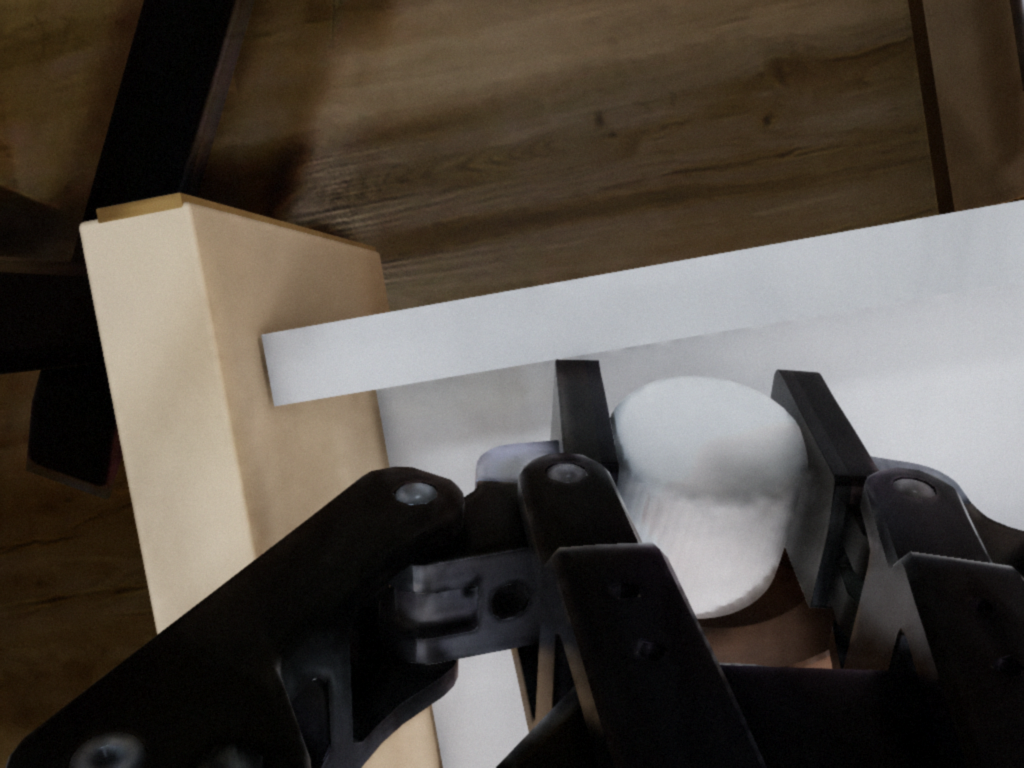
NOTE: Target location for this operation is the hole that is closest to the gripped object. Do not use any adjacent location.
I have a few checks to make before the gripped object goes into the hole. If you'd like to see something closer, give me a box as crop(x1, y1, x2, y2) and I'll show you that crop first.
crop(450, 218, 1000, 768)
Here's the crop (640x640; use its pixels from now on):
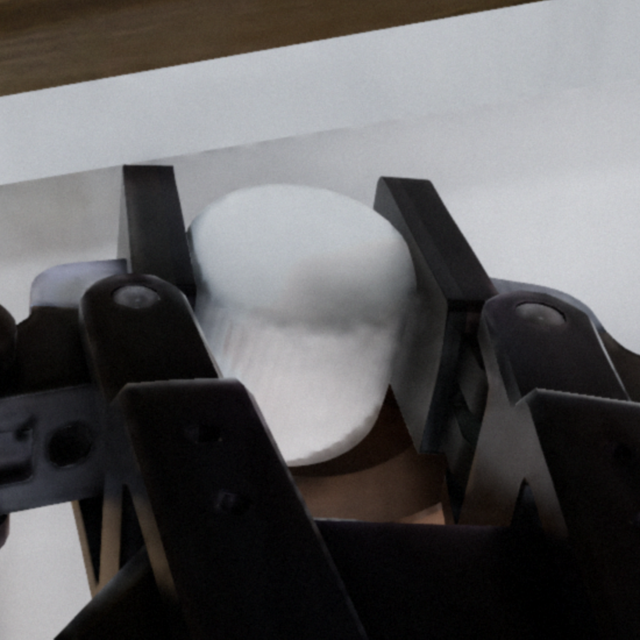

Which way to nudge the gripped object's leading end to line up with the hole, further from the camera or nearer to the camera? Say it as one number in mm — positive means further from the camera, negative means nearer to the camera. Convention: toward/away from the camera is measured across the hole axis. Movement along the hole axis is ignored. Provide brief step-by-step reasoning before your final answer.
Leading end at (269, 378), hole at (319, 393)
Gap along the axis ≈ 4.5 mm
Pushed straight in, it lands at (273, 402)
Its miss has a component of 4.5 px nearer to the camera
Scale that way ≈ 4.69 px/mm
Offset = 4.5 / 4.69 = 1.0 mm
Answer: 1.0

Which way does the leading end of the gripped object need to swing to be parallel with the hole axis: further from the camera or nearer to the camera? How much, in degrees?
7° nearer

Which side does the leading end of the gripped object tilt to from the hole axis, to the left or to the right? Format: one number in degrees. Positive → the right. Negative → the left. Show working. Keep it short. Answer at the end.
Leading end at (269, 378)
20 mm back along its center line: (290, 268)
If it were straight, that would be at (250, 259)
The difference has a component of 38.1 px to the right
At about 7.8 px/mm, that's 38.1 / 7.8 = 4.9 mm
Its rear end leans asin(4.9 / 20) = 14° that way, so its leading end points to the left
Answer: -14

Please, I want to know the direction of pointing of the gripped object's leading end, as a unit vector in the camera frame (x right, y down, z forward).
[-0.03, 0.80, 0.60]

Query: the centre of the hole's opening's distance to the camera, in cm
17.0 cm

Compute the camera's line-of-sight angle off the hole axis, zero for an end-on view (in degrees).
50

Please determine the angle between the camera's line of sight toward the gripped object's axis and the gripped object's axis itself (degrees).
45

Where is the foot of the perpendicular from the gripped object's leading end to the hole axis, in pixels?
(315, 368)
